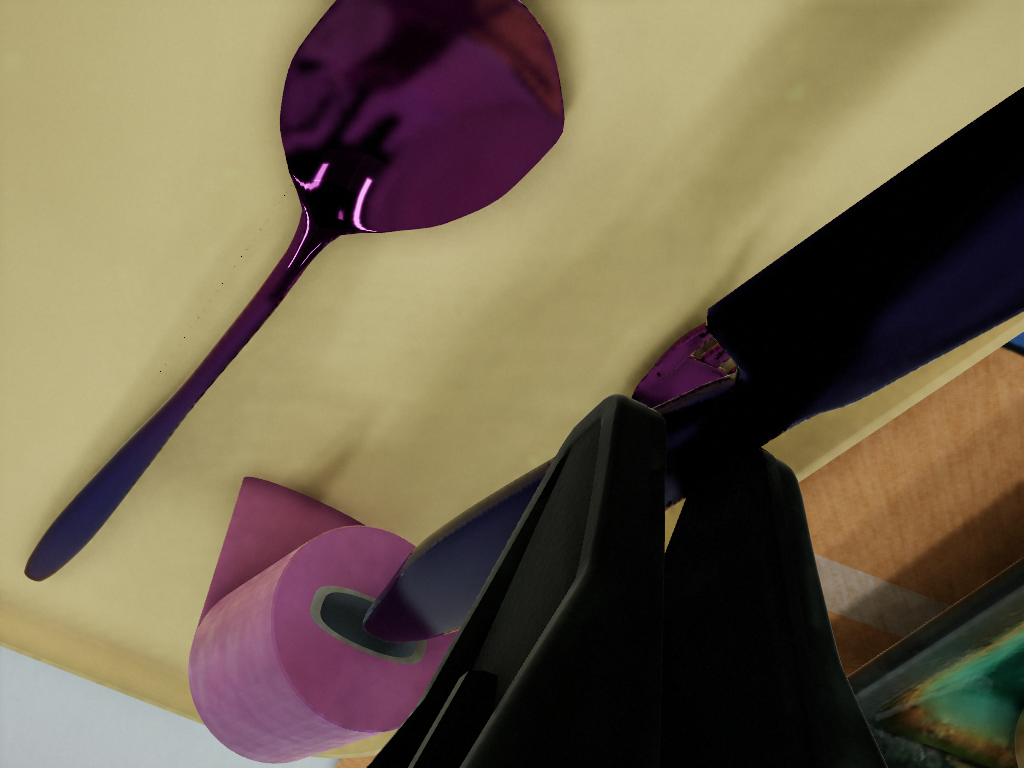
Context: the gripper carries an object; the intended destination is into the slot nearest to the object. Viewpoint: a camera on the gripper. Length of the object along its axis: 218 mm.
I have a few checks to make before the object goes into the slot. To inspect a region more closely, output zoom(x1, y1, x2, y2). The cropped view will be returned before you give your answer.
zoom(240, 398, 610, 768)
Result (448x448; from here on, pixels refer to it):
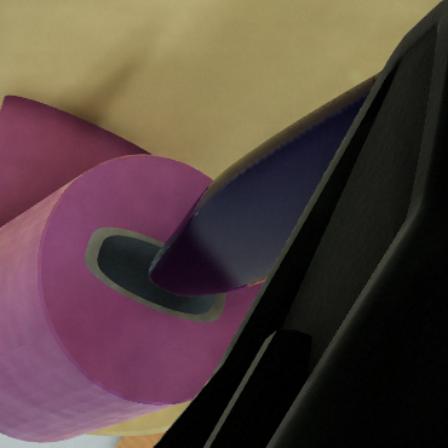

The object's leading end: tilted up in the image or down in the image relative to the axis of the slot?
Down

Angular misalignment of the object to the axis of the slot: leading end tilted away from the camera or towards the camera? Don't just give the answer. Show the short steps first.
If it were straight, the object would be seen about 29° from end-on
It's seen about 25° from end-on
Its tail end leans 29 - 25 = 4° towards the camera, so its leading end points away from the camera
Answer: Away

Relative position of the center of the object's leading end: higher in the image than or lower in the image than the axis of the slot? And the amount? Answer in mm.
Lower, 1.5 mm

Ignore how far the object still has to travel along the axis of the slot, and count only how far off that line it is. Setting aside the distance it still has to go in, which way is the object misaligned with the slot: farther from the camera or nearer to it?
Nearer

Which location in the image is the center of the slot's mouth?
(157,275)

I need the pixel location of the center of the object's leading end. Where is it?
(168,281)

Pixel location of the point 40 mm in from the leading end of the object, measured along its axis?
(291,204)

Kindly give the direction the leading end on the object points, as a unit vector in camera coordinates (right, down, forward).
[-0.46, 0.39, 0.80]

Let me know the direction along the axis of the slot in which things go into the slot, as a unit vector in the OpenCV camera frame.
[-0.53, 0.36, 0.77]

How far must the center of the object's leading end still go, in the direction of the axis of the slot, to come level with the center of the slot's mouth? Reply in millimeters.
6.8 mm

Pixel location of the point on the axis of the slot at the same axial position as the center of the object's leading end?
(178,264)

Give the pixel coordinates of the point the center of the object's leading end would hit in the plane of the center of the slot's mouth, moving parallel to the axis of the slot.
(147,291)

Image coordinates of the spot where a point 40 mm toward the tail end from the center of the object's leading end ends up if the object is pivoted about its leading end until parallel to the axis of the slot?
(315,213)
